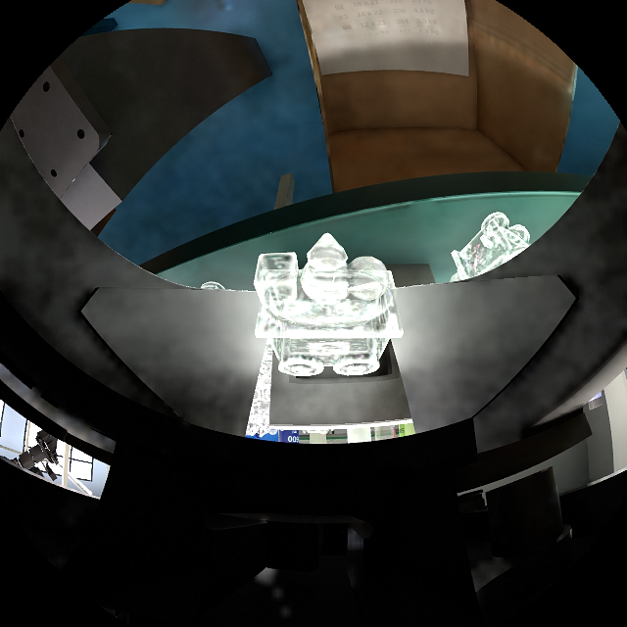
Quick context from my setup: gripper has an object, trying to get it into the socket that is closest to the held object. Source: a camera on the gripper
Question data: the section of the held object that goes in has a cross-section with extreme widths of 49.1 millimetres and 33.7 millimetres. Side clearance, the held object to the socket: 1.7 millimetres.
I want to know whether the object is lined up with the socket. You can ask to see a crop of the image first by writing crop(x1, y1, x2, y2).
crop(240, 240, 470, 470)
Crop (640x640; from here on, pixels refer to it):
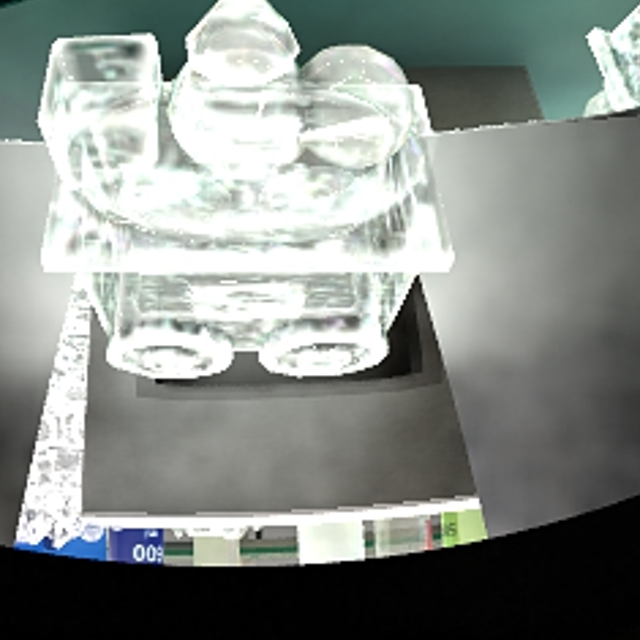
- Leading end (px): [246, 299]
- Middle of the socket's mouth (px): [285, 296]
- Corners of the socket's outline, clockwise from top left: [158, 221], [400, 210], [424, 376], [154, 389]
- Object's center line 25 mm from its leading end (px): [242, 237]
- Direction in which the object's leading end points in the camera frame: [0.08, 0.53, 0.85]
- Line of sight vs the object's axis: 24°
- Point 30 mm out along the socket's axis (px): [290, 224]
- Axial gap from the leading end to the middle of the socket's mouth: 4 mm
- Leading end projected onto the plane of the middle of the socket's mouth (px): [246, 307]
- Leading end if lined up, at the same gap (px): [286, 288]
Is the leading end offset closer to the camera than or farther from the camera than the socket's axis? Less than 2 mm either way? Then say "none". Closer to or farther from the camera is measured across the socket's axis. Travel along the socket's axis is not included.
Closer
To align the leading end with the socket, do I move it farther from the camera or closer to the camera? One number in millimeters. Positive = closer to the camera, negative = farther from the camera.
-2
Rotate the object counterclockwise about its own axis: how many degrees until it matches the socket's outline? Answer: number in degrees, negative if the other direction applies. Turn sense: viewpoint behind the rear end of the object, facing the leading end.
1
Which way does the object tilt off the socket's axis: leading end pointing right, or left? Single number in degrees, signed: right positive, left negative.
0
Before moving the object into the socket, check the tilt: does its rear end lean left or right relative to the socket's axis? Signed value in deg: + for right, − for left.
0
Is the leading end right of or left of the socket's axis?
Left
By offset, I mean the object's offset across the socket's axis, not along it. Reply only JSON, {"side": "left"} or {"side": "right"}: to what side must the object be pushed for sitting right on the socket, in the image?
{"side": "right"}
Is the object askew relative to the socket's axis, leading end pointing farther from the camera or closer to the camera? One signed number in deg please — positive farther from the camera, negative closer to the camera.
-1
